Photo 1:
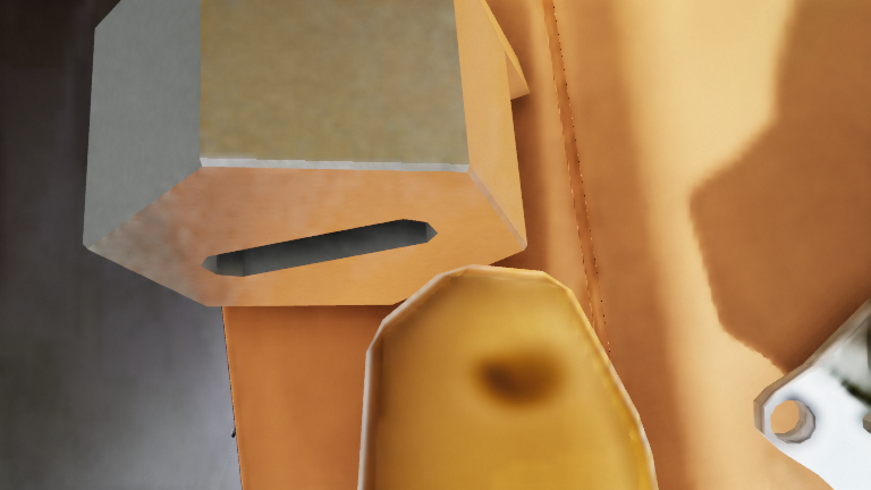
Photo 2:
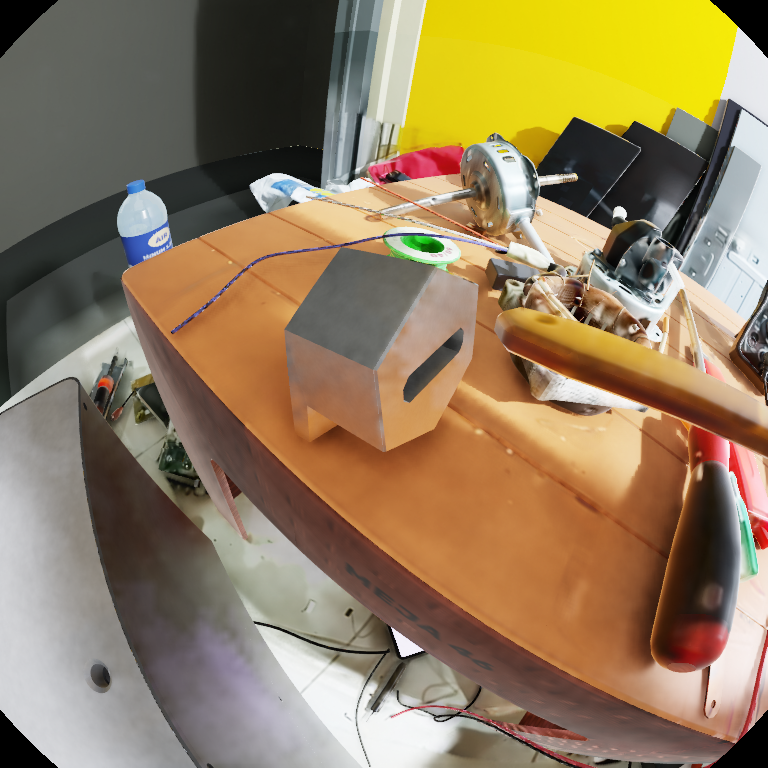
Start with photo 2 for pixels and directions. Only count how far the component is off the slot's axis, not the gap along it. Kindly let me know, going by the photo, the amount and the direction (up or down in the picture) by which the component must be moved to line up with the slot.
Down, 15.5 mm
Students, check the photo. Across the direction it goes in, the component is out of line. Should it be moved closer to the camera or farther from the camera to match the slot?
Closer
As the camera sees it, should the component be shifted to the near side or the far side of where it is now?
the near side
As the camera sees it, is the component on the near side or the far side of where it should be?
the far side
